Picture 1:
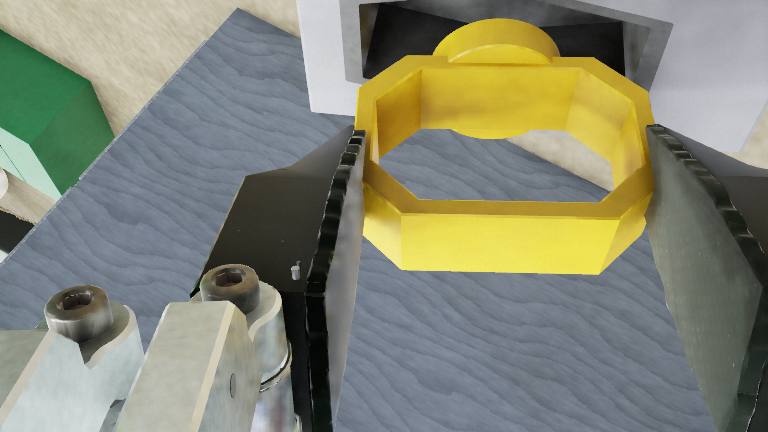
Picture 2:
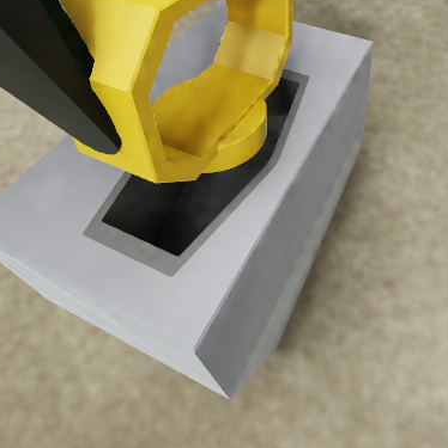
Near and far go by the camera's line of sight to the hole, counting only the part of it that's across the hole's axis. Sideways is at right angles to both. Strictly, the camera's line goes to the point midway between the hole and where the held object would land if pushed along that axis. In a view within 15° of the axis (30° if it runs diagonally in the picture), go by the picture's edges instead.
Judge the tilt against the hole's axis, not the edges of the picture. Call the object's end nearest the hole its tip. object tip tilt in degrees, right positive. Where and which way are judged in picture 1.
-6
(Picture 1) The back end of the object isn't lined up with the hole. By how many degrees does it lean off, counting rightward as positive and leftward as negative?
+6°
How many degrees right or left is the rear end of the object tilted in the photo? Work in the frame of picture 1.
6° right.
